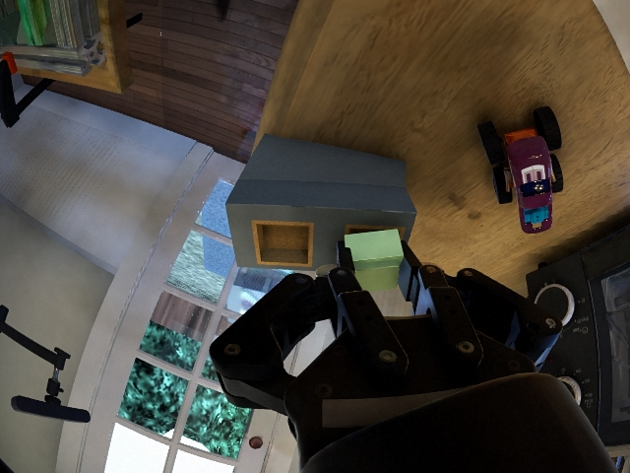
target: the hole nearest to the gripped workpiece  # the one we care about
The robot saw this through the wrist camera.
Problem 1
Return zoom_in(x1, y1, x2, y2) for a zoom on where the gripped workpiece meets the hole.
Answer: zoom_in(320, 210, 420, 310)
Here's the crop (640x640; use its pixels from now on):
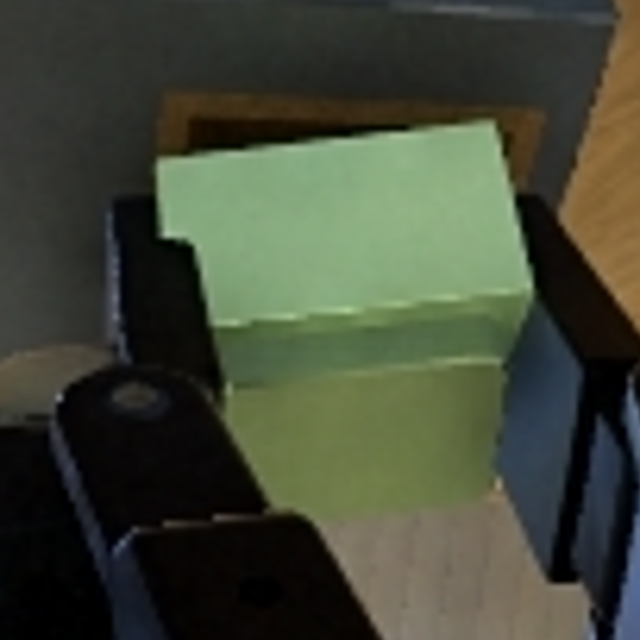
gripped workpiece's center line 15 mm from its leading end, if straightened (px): (350, 349)
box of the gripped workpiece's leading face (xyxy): [154, 119, 495, 347]

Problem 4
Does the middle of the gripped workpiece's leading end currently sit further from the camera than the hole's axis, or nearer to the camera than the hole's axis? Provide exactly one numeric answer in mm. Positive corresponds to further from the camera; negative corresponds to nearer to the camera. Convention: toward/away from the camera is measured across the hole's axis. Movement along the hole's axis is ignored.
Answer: -4.8
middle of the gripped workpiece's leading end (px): (330, 241)
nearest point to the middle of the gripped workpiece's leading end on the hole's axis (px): (333, 276)

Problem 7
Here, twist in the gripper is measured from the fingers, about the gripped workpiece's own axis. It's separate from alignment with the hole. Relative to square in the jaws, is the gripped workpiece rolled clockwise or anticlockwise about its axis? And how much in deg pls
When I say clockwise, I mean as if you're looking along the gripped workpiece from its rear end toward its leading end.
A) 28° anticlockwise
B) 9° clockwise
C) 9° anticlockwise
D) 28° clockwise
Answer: C
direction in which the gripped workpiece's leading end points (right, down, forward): [0.01, -0.77, 0.64]

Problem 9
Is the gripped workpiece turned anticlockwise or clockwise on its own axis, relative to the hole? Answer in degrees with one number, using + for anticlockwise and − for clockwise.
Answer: 12

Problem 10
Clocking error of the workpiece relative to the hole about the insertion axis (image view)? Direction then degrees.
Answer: CCW 12 deg

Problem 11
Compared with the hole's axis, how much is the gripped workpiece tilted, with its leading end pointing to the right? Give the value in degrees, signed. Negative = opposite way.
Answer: 2
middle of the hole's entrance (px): (328, 247)

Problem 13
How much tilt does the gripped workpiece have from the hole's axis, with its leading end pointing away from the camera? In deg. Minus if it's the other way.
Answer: -11

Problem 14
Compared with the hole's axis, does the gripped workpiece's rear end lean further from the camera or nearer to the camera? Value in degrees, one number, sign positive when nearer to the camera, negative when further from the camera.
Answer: -11
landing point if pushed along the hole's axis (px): (324, 213)
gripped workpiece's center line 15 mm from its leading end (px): (348, 369)

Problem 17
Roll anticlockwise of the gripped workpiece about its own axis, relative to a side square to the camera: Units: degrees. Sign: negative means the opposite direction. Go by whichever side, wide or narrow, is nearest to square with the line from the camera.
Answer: -4
